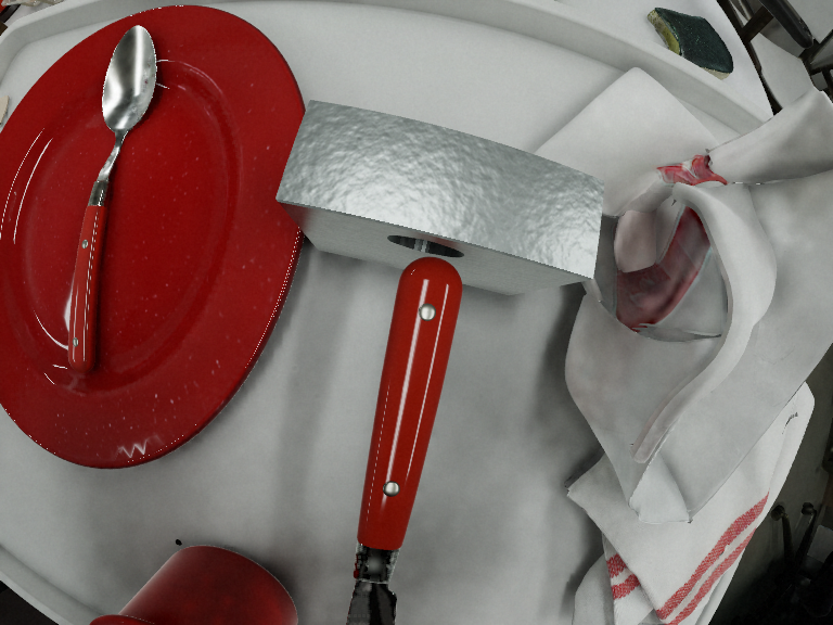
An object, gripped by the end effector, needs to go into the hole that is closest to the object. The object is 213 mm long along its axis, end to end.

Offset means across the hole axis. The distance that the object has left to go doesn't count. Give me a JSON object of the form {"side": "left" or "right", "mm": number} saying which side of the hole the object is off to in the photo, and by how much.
{"side": "right", "mm": 3.8}

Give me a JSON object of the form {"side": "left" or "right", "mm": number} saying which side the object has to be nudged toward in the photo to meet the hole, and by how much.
{"side": "left", "mm": 3.8}

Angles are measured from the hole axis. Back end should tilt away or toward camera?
away

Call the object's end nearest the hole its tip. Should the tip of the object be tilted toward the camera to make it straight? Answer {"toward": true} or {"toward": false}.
{"toward": true}

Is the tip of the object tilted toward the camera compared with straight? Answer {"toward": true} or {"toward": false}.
{"toward": false}
